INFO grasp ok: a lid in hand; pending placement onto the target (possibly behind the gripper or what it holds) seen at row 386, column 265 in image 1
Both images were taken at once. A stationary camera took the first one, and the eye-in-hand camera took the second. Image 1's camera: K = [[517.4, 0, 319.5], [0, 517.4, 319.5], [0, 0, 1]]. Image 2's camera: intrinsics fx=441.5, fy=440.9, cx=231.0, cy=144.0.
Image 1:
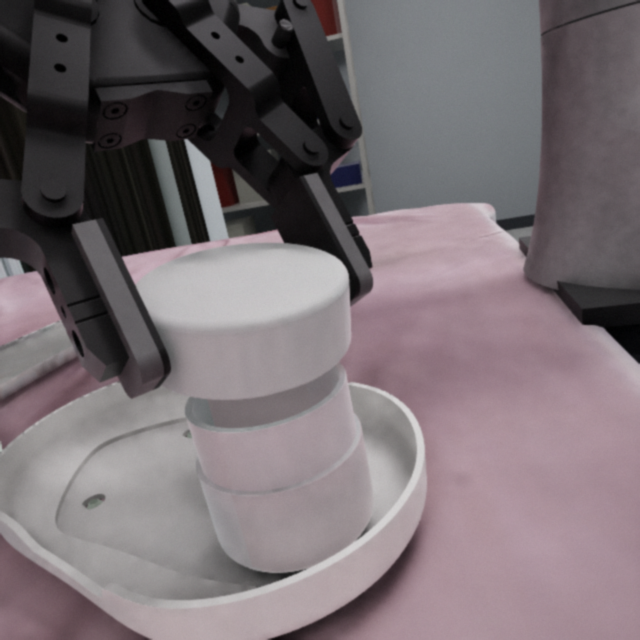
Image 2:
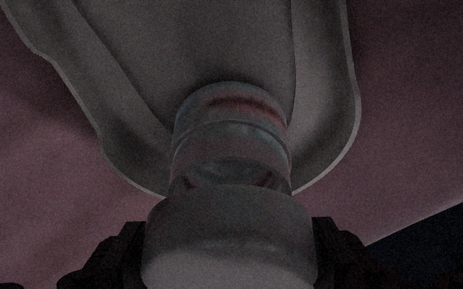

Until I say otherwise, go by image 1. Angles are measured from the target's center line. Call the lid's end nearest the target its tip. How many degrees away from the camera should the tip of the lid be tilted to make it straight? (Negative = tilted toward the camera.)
-9°

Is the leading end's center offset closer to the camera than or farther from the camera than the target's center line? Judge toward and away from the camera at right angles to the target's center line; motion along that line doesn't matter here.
farther

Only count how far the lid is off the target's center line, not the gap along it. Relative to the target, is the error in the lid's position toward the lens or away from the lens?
Away from the lens

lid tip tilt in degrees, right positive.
-5

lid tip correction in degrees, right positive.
5

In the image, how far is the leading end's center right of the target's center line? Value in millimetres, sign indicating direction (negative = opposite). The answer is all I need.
-1
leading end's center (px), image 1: [249, 340]
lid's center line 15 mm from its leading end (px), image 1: [242, 290]
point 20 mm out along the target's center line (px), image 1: [249, 319]
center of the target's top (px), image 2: [229, 201]
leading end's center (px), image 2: [229, 226]
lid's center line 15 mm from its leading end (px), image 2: [229, 269]
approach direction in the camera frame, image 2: [0.01, -0.68, 0.74]
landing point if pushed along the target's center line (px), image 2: [229, 196]
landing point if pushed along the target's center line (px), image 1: [260, 384]

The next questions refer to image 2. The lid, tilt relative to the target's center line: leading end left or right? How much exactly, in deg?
left, 1°
